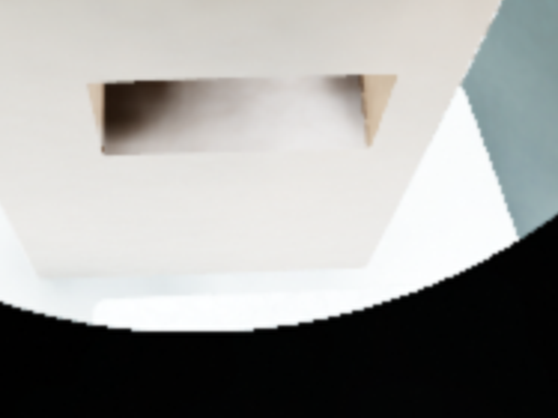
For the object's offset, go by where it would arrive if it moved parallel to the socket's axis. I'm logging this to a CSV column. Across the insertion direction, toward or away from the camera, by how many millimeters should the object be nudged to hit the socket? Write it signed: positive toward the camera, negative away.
-3
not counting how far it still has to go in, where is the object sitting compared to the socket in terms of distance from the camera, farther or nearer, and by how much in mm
nearer, 3 mm
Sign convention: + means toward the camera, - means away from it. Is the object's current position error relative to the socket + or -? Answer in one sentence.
The error is +.
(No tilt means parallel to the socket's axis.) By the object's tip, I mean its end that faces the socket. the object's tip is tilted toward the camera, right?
no
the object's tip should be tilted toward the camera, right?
yes
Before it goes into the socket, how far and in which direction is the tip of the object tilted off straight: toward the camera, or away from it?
7.9° away from the camera
